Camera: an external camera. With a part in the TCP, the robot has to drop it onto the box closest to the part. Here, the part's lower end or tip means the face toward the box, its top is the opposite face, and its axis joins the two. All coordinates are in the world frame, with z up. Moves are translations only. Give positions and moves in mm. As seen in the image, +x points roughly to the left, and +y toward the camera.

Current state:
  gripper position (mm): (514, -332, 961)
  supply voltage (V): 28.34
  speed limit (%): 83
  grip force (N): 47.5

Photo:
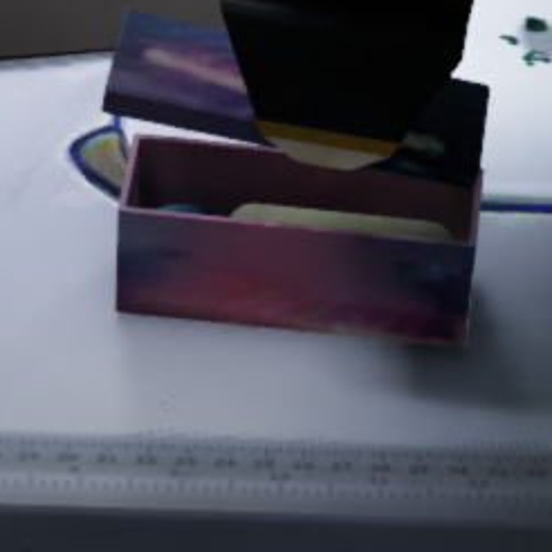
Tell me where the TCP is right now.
(514, -332, 961)

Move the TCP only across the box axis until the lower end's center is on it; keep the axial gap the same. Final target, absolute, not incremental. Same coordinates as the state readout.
(511, -333, 961)

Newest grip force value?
47.5 N

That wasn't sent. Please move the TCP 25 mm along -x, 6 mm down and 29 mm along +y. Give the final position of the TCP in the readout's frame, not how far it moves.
(489, -303, 955)
